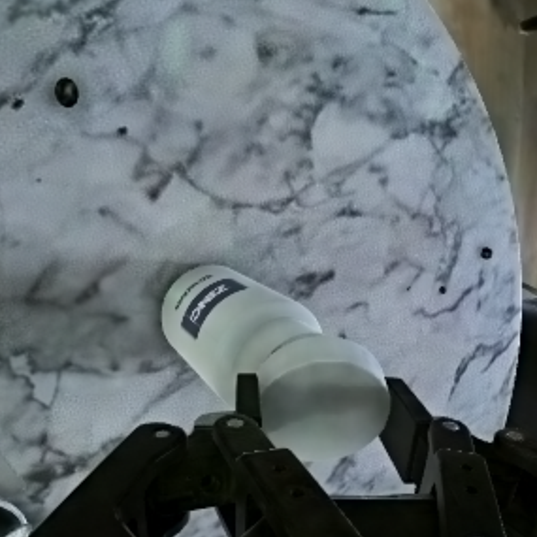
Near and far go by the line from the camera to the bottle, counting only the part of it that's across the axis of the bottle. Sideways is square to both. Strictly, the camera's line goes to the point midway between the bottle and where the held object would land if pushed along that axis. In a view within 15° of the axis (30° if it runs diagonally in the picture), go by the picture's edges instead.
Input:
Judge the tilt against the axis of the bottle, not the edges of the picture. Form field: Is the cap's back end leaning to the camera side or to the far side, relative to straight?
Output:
The back end leans 10.8° to the camera side.
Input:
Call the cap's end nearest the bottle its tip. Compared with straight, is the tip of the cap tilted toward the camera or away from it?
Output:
The tip is tilted 10.8° away from the camera.
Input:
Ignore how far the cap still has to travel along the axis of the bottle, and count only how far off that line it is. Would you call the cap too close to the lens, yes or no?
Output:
Yes
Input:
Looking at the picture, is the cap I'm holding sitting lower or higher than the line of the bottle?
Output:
higher
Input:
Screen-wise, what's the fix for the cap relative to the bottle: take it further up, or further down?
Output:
Take it further down on the screen.
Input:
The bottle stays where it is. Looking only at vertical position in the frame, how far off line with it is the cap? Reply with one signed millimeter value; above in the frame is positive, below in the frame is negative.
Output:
+2 mm
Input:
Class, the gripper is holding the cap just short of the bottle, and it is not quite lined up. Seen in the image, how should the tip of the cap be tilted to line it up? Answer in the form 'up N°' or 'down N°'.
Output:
down 26.5°
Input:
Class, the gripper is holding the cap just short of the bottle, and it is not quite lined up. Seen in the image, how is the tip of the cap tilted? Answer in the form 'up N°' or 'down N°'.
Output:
up 26.5°
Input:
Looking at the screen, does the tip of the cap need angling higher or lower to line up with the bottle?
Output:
Lower
